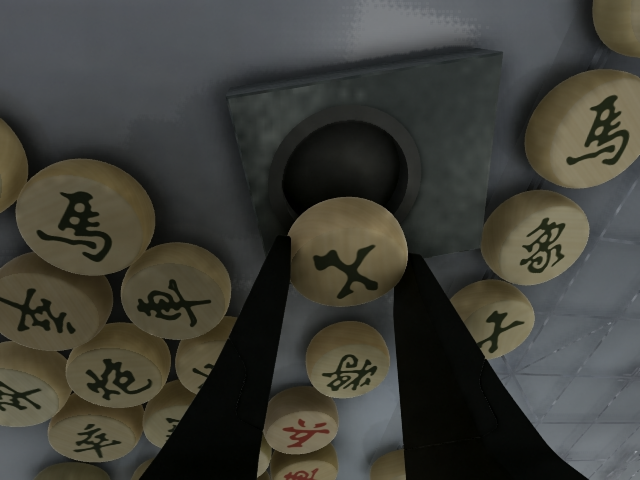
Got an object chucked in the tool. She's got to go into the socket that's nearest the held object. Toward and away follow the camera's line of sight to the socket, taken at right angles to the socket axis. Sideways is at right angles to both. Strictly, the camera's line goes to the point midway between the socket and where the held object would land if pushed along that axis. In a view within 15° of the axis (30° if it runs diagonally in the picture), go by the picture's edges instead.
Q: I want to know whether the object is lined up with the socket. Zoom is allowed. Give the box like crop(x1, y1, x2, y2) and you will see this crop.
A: crop(240, 40, 540, 340)
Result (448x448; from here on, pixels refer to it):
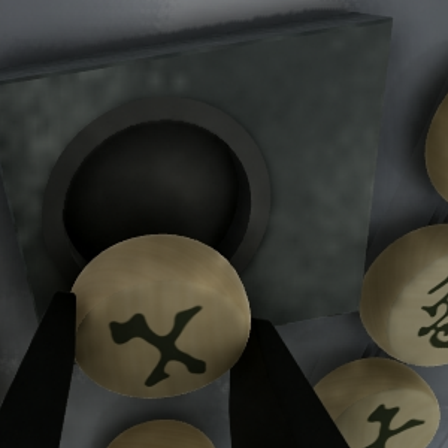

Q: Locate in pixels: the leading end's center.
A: [153, 298]

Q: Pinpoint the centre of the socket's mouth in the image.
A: [158, 217]

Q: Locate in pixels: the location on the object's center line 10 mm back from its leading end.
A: [159, 333]

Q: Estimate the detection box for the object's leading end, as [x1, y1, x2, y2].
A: [69, 230, 237, 353]

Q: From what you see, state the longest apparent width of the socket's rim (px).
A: 193 px

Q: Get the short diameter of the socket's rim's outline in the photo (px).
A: 174 px

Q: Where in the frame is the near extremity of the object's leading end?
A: [123, 237]

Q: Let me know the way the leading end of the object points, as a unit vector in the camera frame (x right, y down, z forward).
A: [-0.07, -0.68, 0.73]

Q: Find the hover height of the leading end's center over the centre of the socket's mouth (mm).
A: 4.5 mm

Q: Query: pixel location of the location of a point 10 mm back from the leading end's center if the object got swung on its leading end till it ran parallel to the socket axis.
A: [163, 324]

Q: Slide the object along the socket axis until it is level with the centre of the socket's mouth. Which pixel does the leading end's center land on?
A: [149, 288]

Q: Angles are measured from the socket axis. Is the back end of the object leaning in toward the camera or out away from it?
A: away

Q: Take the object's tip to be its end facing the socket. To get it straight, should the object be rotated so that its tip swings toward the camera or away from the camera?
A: Away from the camera

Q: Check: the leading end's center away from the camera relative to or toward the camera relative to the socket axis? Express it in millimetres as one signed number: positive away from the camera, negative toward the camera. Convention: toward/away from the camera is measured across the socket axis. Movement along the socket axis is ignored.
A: 14.6

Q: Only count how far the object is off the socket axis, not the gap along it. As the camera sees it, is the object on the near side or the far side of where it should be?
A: the far side

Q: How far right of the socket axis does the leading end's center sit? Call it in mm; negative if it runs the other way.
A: -7.4
